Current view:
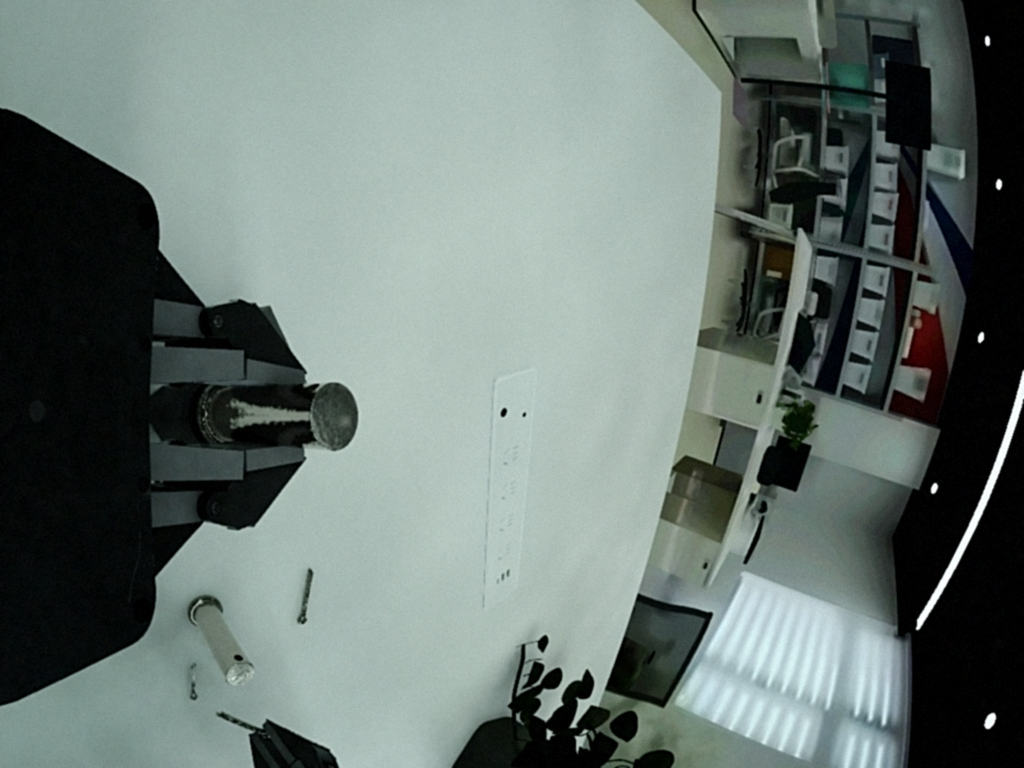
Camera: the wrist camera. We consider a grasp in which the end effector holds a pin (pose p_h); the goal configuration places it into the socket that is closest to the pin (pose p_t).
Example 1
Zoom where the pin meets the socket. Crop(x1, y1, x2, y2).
crop(160, 260, 430, 530)
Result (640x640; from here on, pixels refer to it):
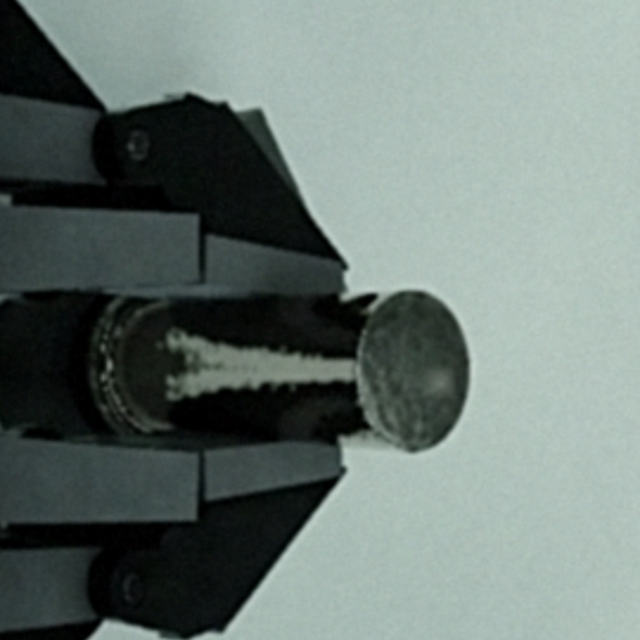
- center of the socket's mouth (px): (140, 365)
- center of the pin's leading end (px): (149, 364)
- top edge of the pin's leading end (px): (159, 285)
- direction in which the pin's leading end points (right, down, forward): [-0.91, 0.03, 0.41]
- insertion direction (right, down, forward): [-0.89, -0.03, 0.46]
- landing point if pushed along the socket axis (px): (145, 363)
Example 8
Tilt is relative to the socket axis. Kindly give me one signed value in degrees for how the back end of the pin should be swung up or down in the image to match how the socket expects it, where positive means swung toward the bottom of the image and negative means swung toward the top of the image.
+4°
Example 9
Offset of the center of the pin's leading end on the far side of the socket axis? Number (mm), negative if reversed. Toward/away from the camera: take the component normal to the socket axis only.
1.0
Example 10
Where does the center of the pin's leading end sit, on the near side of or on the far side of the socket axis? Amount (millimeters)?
far side, 1.0 mm
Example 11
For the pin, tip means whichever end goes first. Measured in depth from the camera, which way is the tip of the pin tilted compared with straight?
Toward the camera
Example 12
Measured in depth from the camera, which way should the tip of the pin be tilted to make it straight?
Away from the camera
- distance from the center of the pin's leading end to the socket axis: 1.1 mm
